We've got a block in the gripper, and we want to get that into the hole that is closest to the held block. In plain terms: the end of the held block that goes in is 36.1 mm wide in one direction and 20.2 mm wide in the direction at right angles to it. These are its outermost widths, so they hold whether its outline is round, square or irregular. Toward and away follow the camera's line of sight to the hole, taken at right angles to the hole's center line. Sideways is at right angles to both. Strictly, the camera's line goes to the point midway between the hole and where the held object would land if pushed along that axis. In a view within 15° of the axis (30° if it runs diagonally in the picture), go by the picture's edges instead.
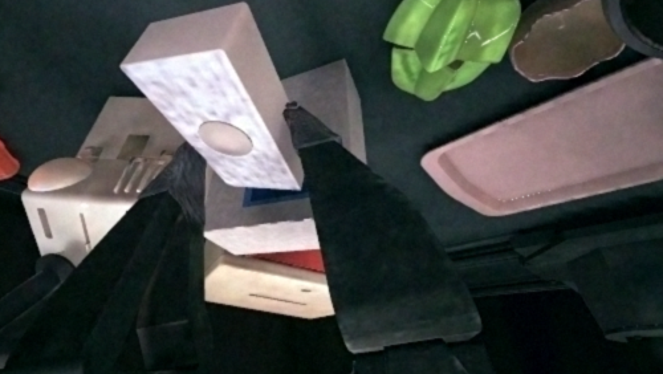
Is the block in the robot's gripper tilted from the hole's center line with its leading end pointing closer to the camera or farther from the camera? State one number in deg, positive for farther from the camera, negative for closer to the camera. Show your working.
Leading end at [268, 169]
50 mm back along its center line: [216, 89]
If it were straight, that would be at [200, 93]
The difference has a component of 6.7 px closer to the camera
At about 1.43 px/mm, that's 6.7 / 1.43 = 4.7 mm
Its tail end leans asin(4.7 / 50) = 5° that way, so its leading end points farther from the camera
Answer: 5

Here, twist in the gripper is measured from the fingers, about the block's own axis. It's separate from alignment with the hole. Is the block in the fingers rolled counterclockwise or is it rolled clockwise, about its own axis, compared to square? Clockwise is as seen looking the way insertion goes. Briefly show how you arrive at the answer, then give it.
Across its leading end, its midline runs from [234, 168] to [306, 170]
Square in the fingers, that would run from [232, 179] to [306, 158]
So it's rolled about 20° clockwise
Answer: clockwise

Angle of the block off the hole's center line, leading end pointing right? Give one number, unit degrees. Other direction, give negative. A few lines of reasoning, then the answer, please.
Leading end at [268, 169]
50 mm back along its center line: [216, 89]
If it were straight, that would be at [200, 93]
The difference has a component of 14.4 px right
At about 2.96 px/mm, that's 14.4 / 2.96 = 4.9 mm
Its tail end leans asin(4.9 / 50) = 6° that way, so its leading end points left
Answer: -6

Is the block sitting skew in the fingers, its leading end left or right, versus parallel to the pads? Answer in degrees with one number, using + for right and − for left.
1

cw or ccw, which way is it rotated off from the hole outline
cw

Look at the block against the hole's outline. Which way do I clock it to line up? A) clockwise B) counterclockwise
B

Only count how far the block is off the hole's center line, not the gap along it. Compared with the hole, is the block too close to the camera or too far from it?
Too close

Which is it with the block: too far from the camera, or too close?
Too close to the camera, 9.0 mm.

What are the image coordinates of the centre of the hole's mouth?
[287, 174]

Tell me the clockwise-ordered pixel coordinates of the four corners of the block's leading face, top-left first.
[241, 150], [310, 151], [301, 190], [228, 186]

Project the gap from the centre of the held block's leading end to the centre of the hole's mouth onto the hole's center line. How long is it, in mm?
21.3 mm

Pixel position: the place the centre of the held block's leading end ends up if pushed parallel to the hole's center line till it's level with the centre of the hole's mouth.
[288, 191]

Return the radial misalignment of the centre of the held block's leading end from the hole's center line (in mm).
10.4 mm
